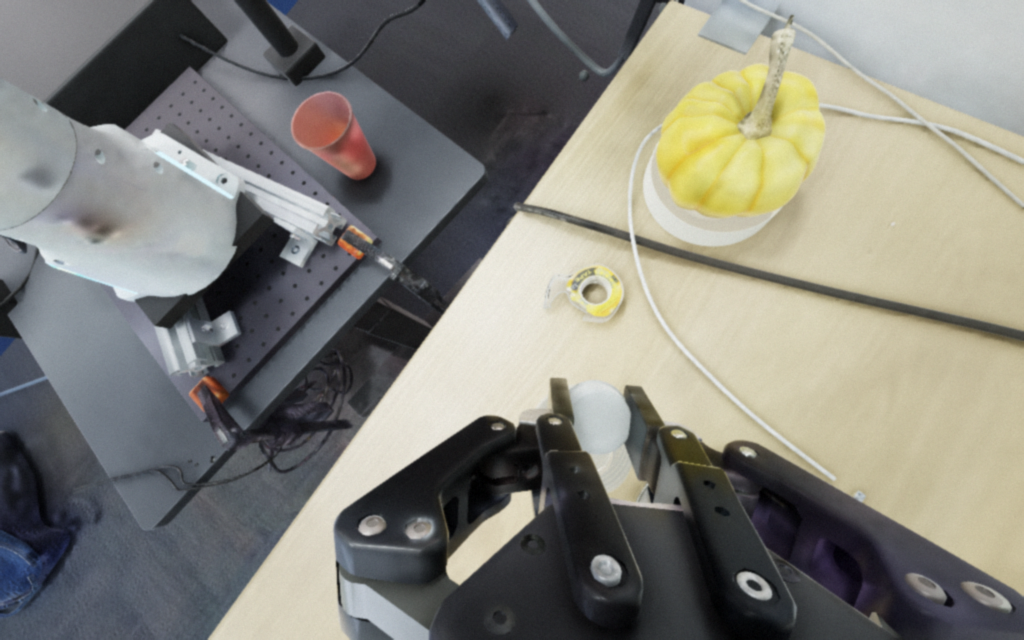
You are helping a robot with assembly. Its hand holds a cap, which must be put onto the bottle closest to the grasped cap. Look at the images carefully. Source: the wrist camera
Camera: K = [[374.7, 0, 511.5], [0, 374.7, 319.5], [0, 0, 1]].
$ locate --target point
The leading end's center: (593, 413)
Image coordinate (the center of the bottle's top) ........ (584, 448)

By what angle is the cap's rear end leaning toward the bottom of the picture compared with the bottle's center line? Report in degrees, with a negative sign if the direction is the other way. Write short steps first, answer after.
Leading end at (593, 413)
10 mm back along its center line: (597, 420)
If it were straight, that would be at (595, 414)
The difference has a component of 6.3 px toward the bottom of the picture
At about 2.55 px/mm, that's 6.3 / 2.55 = 2.5 mm
Its rear end leans asin(2.5 / 10) = 14° that way, so its leading end points toward the top of the picture
=> +14
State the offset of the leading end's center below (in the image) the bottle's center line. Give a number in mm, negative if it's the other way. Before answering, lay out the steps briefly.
Leading end at (593, 413), bottle at (584, 448)
Gap along the axis ≈ 22.9 mm
Pushed straight on, it lands at (590, 411)
Its miss has a component of 36.9 px toward the top of the picture
Scale that way ≈ 2.13 px/mm
Offset = 36.9 / 2.13 = 17.3 mm
=> -17.3
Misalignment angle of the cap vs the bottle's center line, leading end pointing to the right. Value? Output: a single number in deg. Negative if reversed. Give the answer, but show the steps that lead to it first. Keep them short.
Leading end at (593, 413)
10 mm back along its center line: (597, 420)
If it were straight, that would be at (595, 414)
The difference has a component of 1.9 px to the right
At about 2.52 px/mm, that's 1.9 / 2.52 = 0.8 mm
Its rear end leans asin(0.8 / 10) = 5° that way, so its leading end points to the left
=> -5
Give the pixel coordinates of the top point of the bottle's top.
(583, 420)
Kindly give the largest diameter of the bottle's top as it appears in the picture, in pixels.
56 px
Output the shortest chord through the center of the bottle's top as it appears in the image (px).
52 px
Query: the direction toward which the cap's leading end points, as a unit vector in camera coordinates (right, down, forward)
[0.06, -0.05, 1.00]
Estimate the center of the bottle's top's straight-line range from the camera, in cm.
19.4 cm
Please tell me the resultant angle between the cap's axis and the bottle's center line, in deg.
15 degrees
